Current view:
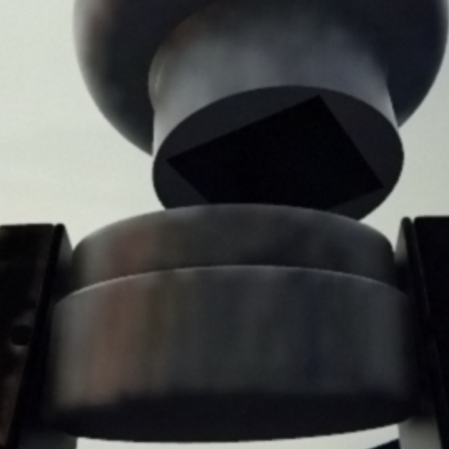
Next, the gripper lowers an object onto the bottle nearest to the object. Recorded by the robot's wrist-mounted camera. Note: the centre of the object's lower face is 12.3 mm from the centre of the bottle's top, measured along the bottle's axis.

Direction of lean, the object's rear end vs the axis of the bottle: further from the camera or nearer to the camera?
further

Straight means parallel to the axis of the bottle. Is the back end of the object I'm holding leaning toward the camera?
No.

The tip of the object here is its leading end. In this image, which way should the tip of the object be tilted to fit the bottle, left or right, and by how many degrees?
Left, 4 degrees

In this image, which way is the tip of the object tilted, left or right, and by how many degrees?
Right, 4 degrees

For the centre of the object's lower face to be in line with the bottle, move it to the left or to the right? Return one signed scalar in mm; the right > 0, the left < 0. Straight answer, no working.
6.2

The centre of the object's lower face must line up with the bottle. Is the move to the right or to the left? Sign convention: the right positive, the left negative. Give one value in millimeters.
6.2

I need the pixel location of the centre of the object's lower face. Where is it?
[235, 263]

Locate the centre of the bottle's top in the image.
[279, 175]

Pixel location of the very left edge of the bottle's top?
[152, 186]

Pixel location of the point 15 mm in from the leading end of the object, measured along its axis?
[235, 402]

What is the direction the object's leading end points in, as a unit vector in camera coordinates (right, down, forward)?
[-0.04, -0.87, 0.50]

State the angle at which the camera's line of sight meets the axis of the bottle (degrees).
52 degrees

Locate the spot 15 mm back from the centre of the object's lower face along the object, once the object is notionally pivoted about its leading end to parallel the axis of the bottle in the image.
[242, 391]

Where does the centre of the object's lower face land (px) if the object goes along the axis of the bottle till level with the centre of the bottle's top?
[231, 179]
